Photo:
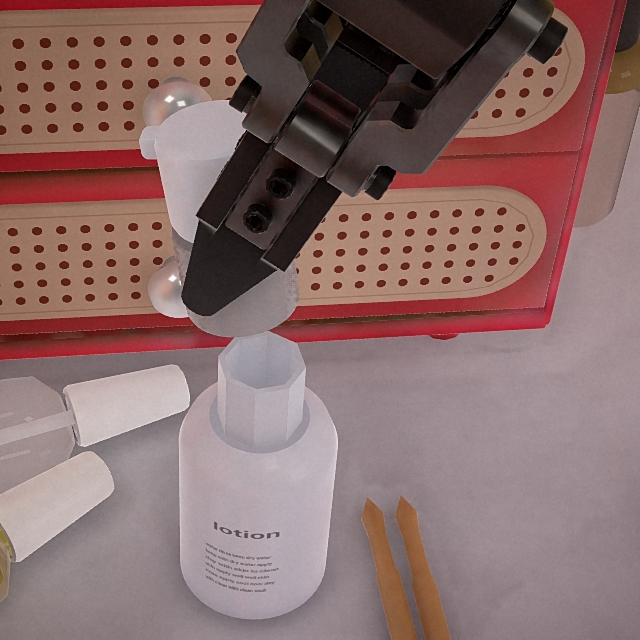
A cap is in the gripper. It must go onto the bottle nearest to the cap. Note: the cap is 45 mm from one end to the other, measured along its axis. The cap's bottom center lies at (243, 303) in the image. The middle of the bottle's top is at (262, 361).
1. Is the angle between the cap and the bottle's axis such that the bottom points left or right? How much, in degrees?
right, 9.6 deg
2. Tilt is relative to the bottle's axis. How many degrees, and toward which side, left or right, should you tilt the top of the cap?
9.6 degrees, right
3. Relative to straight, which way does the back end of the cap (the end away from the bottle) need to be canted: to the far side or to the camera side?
Camera side
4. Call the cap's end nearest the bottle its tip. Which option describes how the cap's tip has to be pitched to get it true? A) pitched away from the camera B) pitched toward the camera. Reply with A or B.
A
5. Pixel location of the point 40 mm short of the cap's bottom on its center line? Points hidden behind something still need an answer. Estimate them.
(215, 147)
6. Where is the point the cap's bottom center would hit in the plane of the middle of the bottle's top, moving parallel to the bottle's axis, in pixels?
(241, 367)
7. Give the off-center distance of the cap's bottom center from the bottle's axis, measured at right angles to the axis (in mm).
5 mm
